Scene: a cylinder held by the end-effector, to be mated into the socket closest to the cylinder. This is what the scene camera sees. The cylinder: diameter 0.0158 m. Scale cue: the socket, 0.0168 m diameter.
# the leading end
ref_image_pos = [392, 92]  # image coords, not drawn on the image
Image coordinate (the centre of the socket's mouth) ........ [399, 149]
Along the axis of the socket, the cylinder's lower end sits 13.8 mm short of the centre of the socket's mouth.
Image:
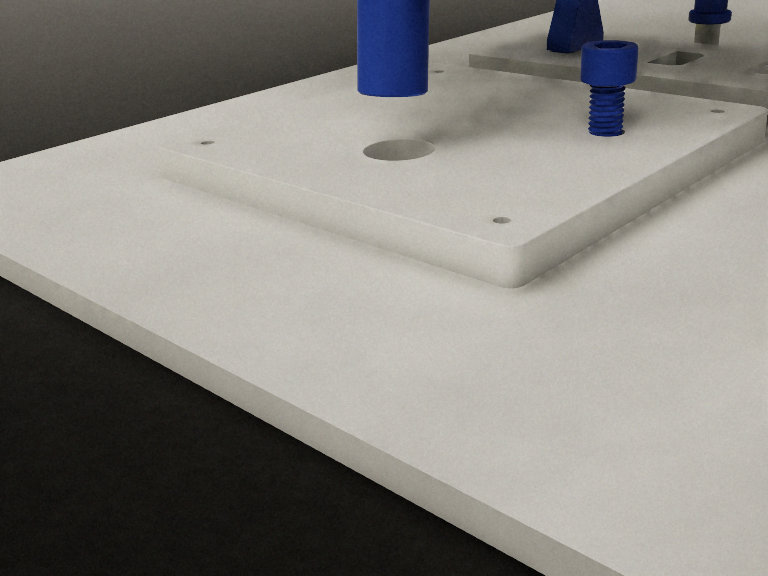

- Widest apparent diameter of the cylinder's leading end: 70 px
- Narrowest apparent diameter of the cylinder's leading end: 9 px
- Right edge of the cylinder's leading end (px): [427, 93]
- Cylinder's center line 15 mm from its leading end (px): [393, 23]
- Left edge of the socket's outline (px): [363, 151]
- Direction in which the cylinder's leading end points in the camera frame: [-0.01, 0.94, 0.34]
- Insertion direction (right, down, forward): [0.05, 0.90, 0.43]
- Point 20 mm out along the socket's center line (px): [394, 62]
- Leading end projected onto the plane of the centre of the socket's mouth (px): [395, 151]
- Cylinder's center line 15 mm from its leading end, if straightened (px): [389, 24]
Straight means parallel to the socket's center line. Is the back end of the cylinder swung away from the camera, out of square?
Yes
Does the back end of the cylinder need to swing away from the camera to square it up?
No
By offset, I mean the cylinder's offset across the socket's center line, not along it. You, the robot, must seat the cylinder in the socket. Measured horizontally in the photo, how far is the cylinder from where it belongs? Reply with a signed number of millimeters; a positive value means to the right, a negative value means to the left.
-0.8 mm
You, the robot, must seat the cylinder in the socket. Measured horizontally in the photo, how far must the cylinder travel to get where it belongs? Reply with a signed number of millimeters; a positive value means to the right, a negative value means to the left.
+0.8 mm
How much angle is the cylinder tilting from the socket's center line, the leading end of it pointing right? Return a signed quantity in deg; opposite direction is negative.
-3.3
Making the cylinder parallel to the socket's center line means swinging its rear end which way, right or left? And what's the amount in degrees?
Left, 3.3°
